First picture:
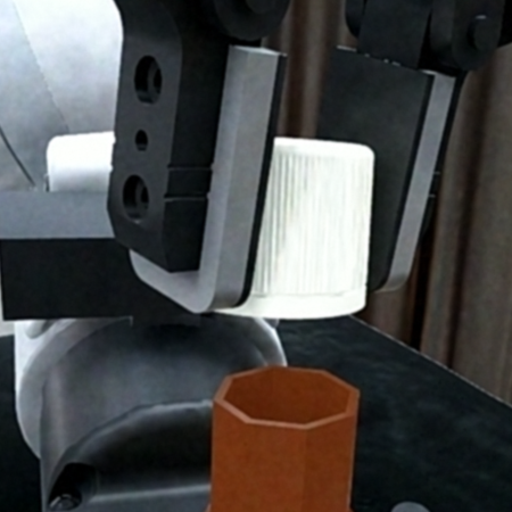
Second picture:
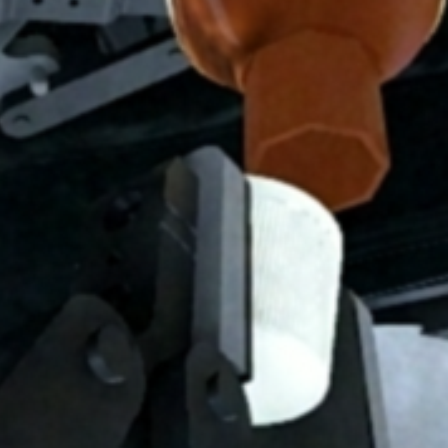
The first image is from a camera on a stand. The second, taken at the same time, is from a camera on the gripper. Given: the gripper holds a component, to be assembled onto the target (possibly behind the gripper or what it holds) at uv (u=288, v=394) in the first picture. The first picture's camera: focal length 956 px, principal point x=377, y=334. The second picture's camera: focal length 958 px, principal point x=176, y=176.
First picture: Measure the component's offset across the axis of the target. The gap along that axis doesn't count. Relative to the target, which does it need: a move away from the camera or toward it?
toward
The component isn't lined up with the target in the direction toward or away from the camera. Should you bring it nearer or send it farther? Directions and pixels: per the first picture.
Nearer
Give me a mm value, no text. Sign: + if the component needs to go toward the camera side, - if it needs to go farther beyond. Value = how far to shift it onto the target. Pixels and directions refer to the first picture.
10.8
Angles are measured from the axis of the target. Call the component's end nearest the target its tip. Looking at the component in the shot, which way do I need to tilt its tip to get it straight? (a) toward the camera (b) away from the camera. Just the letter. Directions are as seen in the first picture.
b
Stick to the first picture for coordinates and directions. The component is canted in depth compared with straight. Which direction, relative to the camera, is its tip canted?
Toward the camera
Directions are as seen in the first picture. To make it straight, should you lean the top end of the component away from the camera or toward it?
toward
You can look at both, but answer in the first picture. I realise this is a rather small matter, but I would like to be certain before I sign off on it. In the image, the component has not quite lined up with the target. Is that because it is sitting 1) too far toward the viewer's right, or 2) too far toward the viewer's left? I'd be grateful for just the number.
2
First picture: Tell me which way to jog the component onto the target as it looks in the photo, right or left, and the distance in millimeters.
Right, 2.9 millimeters
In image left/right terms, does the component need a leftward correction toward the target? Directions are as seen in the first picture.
No
